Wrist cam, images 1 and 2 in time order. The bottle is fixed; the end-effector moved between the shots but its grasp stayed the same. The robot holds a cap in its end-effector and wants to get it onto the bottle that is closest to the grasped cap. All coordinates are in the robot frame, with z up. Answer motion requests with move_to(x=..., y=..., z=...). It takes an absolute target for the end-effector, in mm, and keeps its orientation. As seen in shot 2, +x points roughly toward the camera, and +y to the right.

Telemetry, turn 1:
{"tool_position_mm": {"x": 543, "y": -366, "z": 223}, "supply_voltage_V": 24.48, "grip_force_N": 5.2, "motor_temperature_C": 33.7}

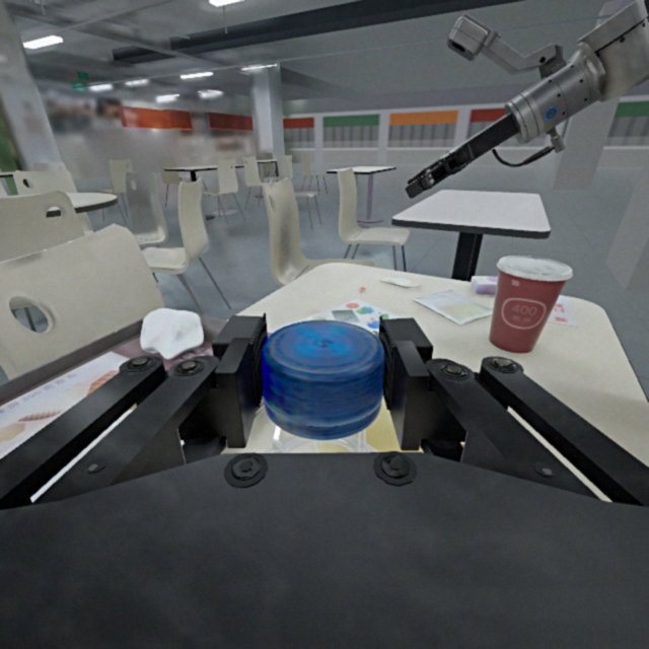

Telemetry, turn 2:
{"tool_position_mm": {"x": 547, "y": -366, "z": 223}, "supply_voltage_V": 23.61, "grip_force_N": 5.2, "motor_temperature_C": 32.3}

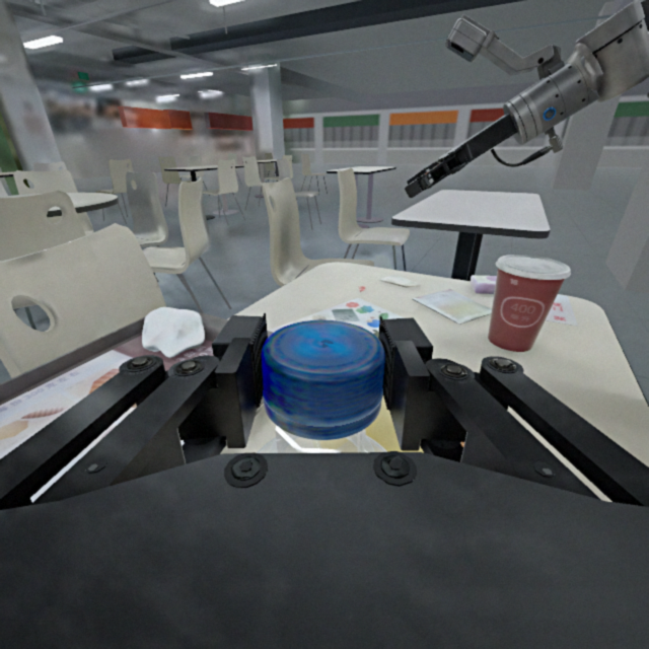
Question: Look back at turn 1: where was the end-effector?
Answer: {"x": 543, "y": -366, "z": 223}
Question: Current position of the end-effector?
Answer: {"x": 547, "y": -366, "z": 223}
